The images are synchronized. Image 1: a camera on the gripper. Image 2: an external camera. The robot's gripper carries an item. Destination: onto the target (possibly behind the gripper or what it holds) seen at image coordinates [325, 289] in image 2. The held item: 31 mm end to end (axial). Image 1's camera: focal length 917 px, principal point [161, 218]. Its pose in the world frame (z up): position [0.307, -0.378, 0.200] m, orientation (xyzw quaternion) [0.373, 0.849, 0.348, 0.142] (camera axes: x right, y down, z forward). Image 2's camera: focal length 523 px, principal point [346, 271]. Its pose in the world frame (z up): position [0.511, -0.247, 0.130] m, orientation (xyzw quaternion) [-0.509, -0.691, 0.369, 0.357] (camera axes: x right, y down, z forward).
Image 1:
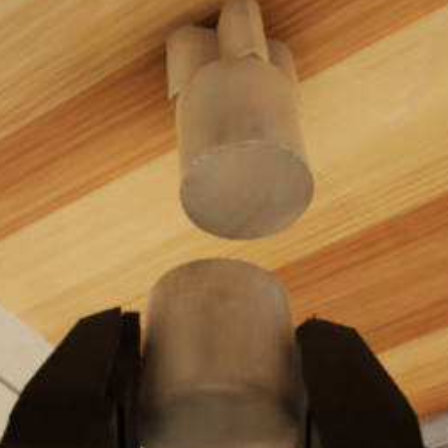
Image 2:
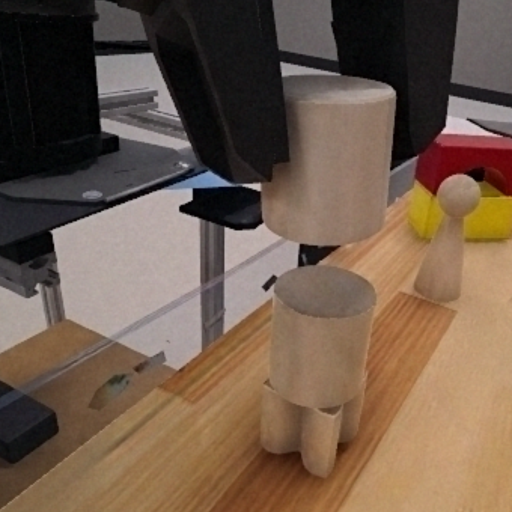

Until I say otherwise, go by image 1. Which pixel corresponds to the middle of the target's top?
[247, 193]
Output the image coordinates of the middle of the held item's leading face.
[219, 305]
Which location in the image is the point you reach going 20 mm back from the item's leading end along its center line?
[217, 387]
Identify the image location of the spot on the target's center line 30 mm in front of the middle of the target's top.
[260, 301]
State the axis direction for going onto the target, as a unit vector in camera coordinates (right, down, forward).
[-0.02, -0.70, 0.72]
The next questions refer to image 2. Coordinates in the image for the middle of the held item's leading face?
[324, 220]
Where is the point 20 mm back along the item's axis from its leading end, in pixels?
[326, 136]
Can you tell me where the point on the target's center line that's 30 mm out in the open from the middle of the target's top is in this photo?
[337, 186]
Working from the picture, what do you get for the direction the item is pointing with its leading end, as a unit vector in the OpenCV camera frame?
[-0.04, 0.87, 0.49]
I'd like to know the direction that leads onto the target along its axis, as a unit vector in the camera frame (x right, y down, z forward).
[-0.12, 0.87, 0.47]
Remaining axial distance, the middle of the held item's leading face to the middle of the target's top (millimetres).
24.7 mm
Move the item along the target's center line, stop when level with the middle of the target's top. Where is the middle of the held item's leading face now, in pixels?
[314, 308]
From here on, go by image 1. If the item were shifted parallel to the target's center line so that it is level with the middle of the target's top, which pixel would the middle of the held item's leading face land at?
[212, 219]
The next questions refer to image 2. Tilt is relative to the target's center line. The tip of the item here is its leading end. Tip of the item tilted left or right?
Right
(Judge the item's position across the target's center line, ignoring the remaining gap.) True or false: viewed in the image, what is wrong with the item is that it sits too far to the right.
False
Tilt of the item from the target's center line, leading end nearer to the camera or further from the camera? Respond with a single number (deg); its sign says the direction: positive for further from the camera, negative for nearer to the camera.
1.2
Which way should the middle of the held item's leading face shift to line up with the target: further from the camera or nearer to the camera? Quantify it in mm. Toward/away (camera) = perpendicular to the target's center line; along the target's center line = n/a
10.0 mm further
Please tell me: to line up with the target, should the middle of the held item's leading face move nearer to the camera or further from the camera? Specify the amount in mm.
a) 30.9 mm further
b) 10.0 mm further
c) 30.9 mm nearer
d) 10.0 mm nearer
b
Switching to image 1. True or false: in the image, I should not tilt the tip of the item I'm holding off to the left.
False
